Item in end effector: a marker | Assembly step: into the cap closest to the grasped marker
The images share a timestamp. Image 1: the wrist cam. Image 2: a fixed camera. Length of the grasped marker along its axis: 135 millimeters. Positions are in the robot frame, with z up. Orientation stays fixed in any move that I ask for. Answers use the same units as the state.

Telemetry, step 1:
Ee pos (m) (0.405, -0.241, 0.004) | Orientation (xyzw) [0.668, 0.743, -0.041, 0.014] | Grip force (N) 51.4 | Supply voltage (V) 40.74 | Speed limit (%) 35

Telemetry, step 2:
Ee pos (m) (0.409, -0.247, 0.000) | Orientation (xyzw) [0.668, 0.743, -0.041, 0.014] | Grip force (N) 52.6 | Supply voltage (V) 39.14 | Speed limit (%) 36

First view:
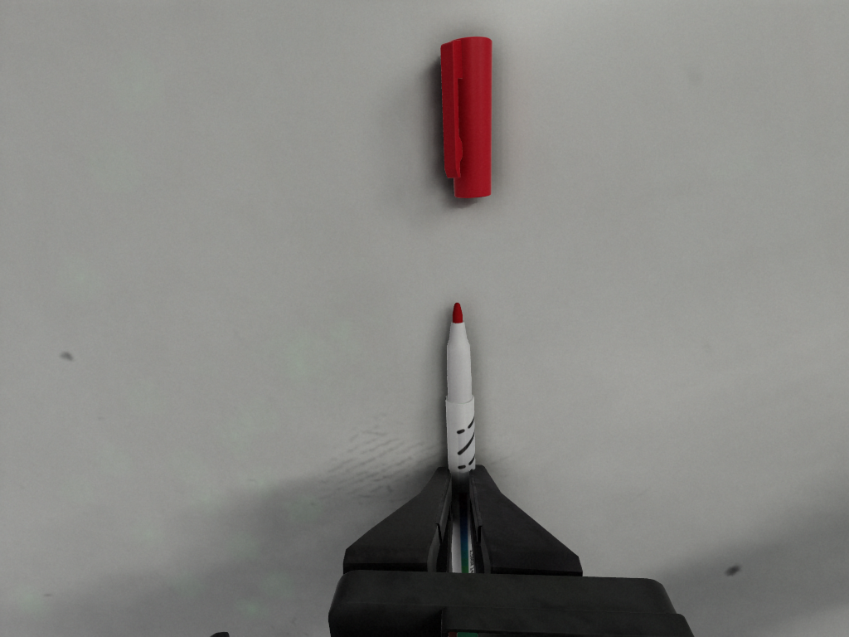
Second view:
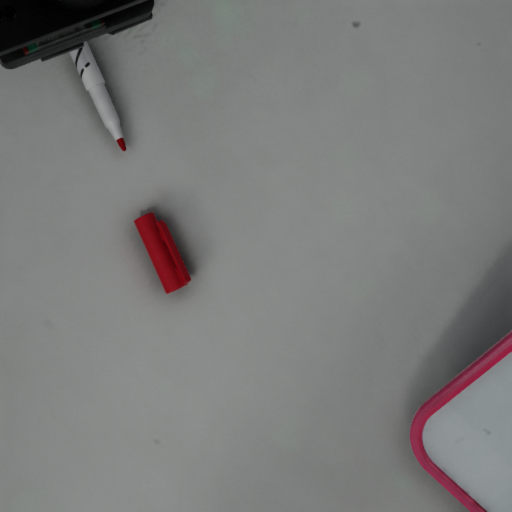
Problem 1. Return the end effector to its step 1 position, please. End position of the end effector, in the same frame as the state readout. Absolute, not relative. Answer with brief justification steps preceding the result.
Now at (0.409, -0.247, 0.000)
Move by (-0.004, 0.006, 0.004)
x: 0.409 - 0.004 = 0.405
y: -0.247 + 0.006 = -0.241
z: 0.000 + 0.004 = 0.004
Final answer: (0.405, -0.241, 0.004)

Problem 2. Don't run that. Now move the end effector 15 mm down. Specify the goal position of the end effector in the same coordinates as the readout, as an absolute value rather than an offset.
(0.409, -0.247, -0.015)
